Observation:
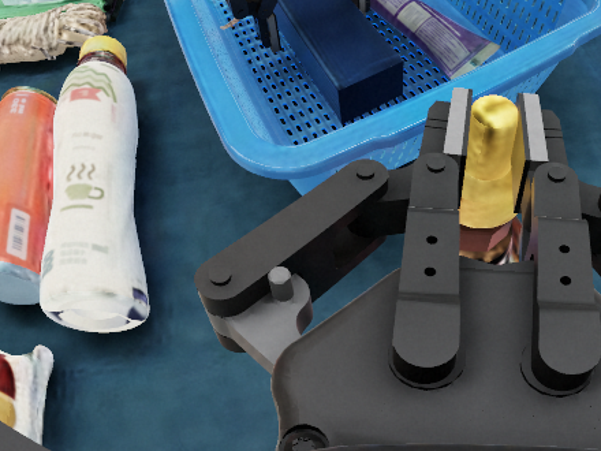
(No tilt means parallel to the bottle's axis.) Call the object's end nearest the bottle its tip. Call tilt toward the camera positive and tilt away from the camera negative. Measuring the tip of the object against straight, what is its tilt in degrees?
+3°
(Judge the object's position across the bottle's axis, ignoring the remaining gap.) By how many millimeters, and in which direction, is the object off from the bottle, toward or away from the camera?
4 mm away from the camera
